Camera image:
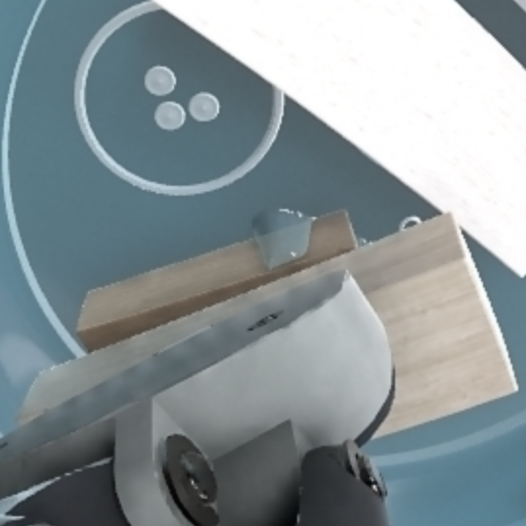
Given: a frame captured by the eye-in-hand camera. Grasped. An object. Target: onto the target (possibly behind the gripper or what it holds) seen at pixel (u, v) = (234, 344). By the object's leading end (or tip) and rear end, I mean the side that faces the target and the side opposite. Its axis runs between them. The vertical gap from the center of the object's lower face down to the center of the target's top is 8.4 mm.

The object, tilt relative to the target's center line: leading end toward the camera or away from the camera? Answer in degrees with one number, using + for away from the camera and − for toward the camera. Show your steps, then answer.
If it were straight, the object would be seen about 43° from end-on
It's seen about 42° from end-on
Its rear end leans 43 - 42 = 1° toward the camera, so its leading end points away from the camera
=> 1
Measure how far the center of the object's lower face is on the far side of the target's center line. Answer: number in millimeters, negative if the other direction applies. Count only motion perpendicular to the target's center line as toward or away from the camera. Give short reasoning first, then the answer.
Leading end at (253, 360), target at (234, 344)
Gap along the axis ≈ 8.4 mm
Pushed straight on, it lands at (252, 332)
Its miss has a component of 11.1 px toward the camera
Scale that way ≈ 3.71 px/mm
Offset = 11.1 / 3.71 = 3.0 mm
=> -3.0
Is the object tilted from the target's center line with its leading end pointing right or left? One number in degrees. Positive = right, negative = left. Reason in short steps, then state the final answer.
Leading end at (253, 360)
10 mm back along its center line: (247, 397)
If it were straight, that would be at (255, 398)
The difference has a component of 8.2 px left
At about 5.56 px/mm, that's 8.2 / 5.56 = 1.5 mm
Its rear end leans asin(1.5 / 10) = 9° that way, so its leading end points right
=> 9
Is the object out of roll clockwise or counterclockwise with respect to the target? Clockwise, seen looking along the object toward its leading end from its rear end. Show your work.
Across its leading end, its midline runs from (80, 417) to (480, 278)
Matched to the target, that would run from (61, 393) to (489, 311)
So it's rolled about 10° counterclockwise
=> counterclockwise
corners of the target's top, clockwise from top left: (71, 331), (358, 242), (391, 352), (135, 423)
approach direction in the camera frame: [-0.04, -0.54, 0.84]
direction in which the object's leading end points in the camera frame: [0.11, -0.52, 0.85]
